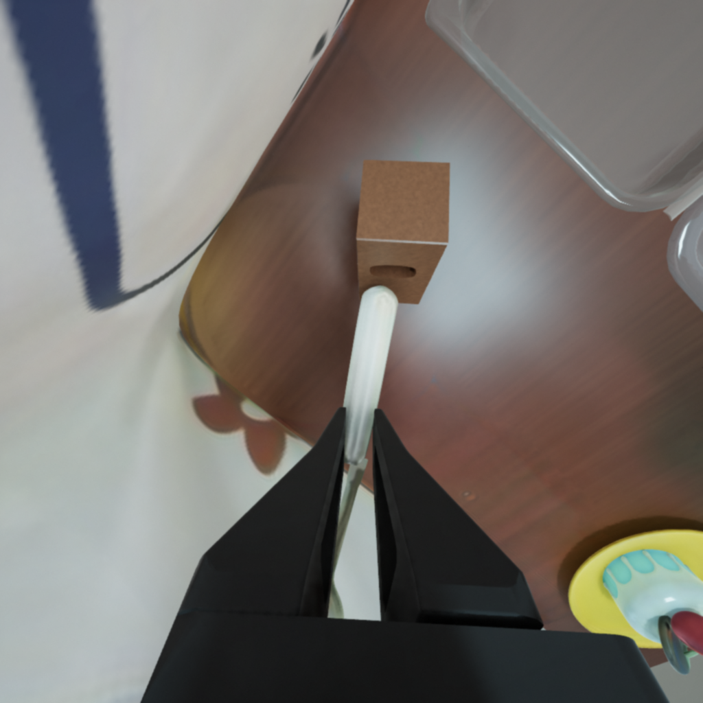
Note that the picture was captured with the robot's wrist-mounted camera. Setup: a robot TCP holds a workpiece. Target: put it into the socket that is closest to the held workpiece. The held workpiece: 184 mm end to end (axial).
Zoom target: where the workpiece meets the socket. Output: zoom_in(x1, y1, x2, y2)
zoom_in(300, 230, 480, 410)
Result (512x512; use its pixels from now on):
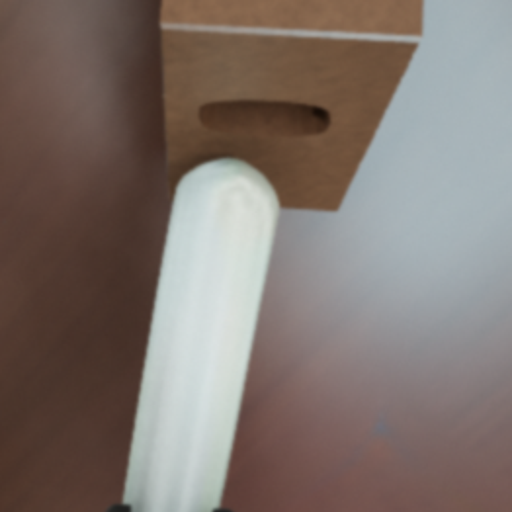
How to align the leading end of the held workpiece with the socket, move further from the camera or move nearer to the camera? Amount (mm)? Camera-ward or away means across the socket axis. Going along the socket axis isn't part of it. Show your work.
Leading end at (234, 163), socket at (263, 119)
Gap along the axis ≈ 3.2 mm
Pushed straight in, it lands at (235, 145)
Its miss has a component of 27.3 px further from the camera
Scale that way ≈ 2.92 px/mm
Offset = 27.3 / 2.92 = 9.3 mm
=> Nearer, 9.3 mm
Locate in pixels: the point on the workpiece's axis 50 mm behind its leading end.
(176, 457)
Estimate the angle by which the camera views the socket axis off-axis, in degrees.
62°
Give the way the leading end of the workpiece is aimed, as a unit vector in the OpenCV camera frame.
[0.20, -0.96, 0.21]
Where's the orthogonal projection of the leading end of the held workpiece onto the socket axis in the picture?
(262, 138)
